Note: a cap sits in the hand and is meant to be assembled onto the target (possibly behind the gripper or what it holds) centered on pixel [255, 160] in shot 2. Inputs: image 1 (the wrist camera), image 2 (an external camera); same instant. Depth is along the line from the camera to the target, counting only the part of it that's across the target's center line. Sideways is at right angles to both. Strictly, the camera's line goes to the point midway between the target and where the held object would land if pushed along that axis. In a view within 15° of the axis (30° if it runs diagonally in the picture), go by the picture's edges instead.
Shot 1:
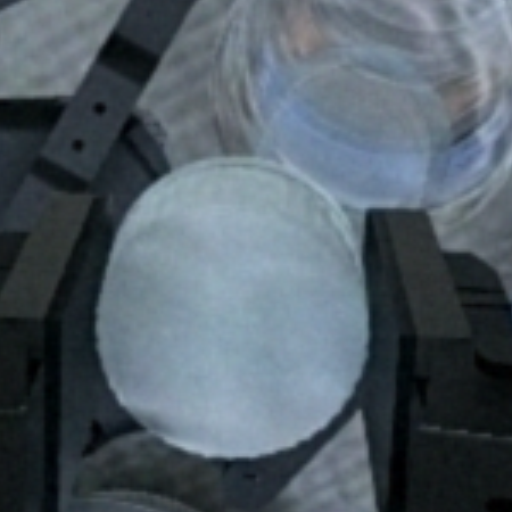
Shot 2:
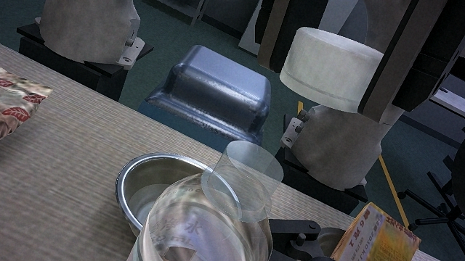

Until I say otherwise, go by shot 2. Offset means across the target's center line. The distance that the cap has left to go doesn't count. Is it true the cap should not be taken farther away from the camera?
No

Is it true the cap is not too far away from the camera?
Yes

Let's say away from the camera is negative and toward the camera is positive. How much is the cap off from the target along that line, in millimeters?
+2.8 mm

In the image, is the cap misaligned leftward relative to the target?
No

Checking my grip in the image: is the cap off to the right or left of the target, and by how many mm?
Right, 7.2 mm

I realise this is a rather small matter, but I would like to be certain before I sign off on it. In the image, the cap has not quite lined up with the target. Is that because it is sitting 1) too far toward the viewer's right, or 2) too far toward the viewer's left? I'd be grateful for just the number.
1

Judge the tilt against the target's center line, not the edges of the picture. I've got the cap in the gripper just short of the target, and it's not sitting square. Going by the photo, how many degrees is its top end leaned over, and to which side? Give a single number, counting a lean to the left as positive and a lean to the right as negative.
9.3°

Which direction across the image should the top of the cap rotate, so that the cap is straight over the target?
Right
